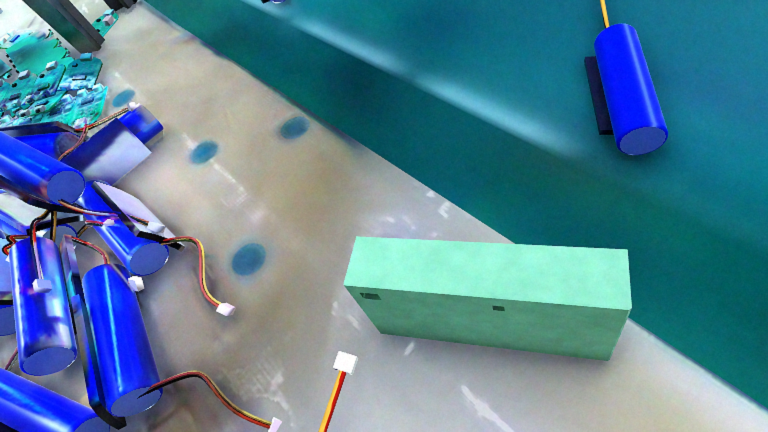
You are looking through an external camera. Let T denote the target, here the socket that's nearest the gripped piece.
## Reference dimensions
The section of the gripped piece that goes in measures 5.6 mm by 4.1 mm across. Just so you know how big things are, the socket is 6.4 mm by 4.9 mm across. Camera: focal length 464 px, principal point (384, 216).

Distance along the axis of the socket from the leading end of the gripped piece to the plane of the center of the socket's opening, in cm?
2.00 cm
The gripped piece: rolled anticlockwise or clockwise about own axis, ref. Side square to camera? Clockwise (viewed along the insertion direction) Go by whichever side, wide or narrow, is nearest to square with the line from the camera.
Anticlockwise
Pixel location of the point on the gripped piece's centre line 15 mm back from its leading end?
(330, 405)
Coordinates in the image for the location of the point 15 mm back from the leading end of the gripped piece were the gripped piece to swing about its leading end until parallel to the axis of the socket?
(335, 407)
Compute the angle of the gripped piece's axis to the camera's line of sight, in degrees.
77°
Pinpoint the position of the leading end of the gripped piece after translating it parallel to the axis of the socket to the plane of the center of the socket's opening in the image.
(364, 292)
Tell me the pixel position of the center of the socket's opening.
(370, 296)
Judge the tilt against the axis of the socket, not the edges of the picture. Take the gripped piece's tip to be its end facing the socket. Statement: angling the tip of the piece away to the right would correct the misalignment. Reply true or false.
false
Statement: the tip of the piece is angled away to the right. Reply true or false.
true
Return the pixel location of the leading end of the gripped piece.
(348, 354)
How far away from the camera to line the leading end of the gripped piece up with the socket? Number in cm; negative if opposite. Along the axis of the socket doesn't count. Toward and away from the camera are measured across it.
+0.25
